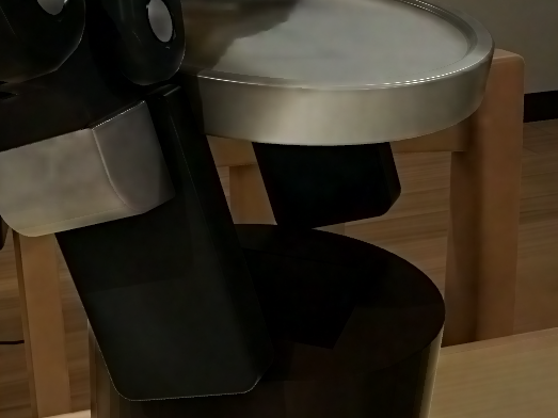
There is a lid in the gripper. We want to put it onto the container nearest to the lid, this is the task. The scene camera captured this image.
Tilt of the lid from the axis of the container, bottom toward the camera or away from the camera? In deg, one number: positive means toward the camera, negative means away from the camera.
-4
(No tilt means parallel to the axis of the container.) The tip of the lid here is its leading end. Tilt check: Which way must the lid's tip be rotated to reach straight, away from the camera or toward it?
The tip must be rotated 4° toward the camera.
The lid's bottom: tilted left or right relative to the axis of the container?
Left
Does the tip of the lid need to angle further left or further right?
Further right
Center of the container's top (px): (263, 289)
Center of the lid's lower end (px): (271, 69)
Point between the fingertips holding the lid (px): (283, 307)
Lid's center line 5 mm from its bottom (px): (276, 32)
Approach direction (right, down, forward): [0.00, 0.88, 0.48]
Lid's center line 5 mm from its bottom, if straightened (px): (274, 31)
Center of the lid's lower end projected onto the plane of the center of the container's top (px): (258, 289)
